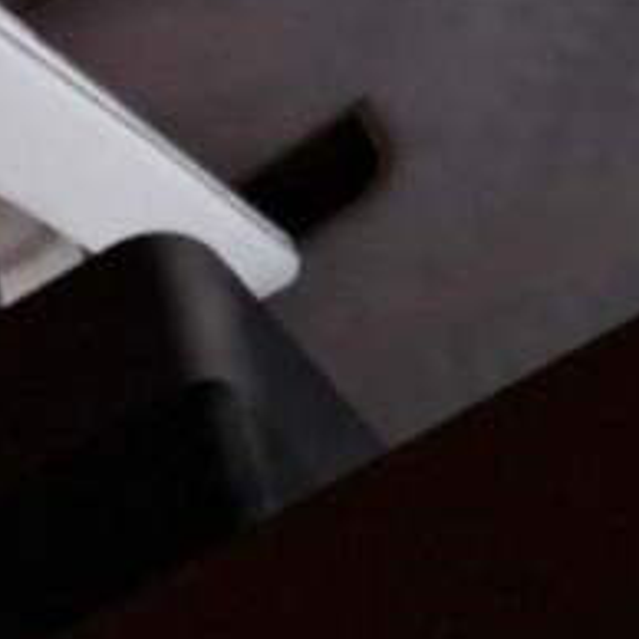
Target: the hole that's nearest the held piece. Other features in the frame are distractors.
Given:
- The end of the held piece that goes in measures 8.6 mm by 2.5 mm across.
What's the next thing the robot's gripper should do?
Roll the held piece 6° anticlockwise, as seen from its tail end. Shift the held piece 1.8 mm to the left and 10.7 mm toward the top of the picture. Then push it straight in.
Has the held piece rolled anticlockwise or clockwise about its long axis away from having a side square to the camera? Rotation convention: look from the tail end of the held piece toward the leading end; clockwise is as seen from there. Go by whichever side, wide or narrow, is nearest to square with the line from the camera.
clockwise
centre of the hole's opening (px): (301,190)
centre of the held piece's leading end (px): (253,286)
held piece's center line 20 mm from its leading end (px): (125,203)
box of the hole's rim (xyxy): [213, 116, 377, 259]
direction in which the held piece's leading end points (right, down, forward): [0.44, 0.28, 0.85]
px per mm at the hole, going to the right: 13.7
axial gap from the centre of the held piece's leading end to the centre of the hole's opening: 12.8 mm
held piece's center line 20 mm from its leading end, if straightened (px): (120,196)
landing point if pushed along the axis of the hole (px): (329,337)
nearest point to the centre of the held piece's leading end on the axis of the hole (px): (225,134)
